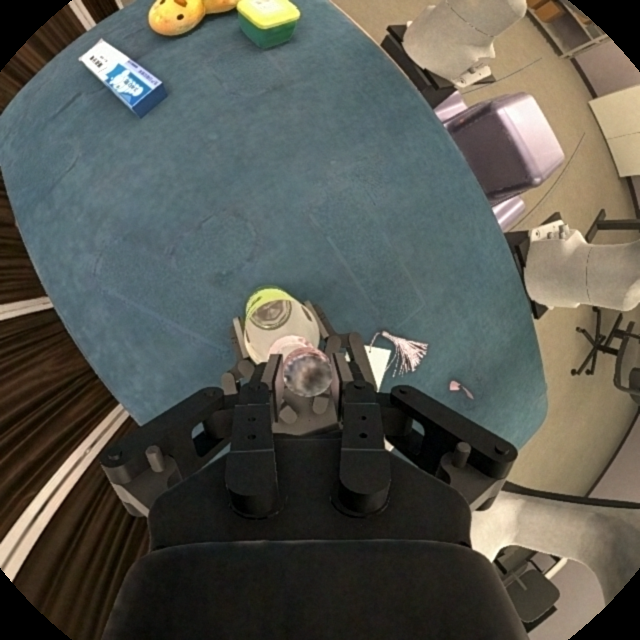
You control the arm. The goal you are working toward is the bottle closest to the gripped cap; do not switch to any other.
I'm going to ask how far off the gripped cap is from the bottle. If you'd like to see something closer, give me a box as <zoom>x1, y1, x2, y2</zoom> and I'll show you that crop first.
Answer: <zoom>260, 310, 360, 410</zoom>
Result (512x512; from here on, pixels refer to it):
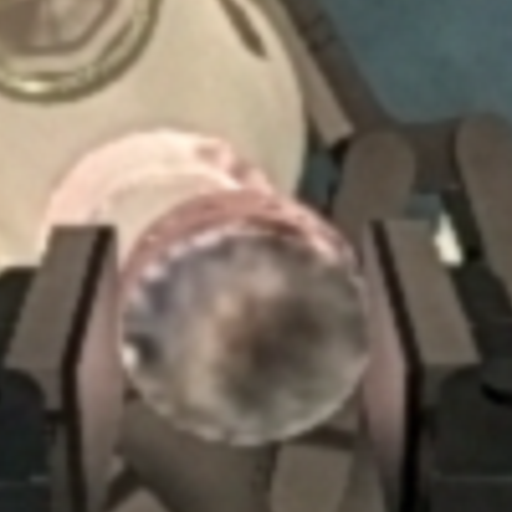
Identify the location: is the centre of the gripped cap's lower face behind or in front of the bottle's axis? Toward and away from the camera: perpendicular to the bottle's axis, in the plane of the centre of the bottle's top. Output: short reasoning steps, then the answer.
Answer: Leading end at (240, 305), bottle at (173, 270)
Gap along the axis ≈ 12.7 mm
Pushed straight on, it lands at (225, 269)
Its miss has a component of 17.4 px away from the viewer
Scale that way ≈ 7.76 px/mm
Offset = 17.4 / 7.76 = 2.2 mm
Final answer: behind
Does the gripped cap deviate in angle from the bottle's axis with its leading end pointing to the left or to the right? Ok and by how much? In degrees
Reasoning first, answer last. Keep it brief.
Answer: Leading end at (240, 305)
10 mm back along its center line: (240, 345)
If it were straight, that would be at (254, 336)
The difference has a component of 16.0 px to the left
At about 9.37 px/mm, that's 16.0 / 9.37 = 1.7 mm
Its back end leans asin(1.7 / 10) = 10° that way, so its leading end points to the right
Final answer: 10° right
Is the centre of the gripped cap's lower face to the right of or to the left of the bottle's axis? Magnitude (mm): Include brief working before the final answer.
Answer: Leading end at (240, 305), bottle at (173, 270)
Gap along the axis ≈ 12.7 mm
Pushed straight on, it lands at (225, 269)
Its miss has a component of 48.8 px to the right
Scale that way ≈ 8.24 px/mm
Offset = 48.8 / 8.24 = 5.9 mm
Final answer: 5.9 mm right
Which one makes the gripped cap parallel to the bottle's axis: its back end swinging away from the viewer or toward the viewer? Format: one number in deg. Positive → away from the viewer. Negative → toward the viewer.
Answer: -3
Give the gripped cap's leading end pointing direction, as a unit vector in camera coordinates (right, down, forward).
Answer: [-0.04, -0.27, 0.96]
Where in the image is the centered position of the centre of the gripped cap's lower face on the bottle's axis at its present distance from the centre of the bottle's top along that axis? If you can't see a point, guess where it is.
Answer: (185, 306)
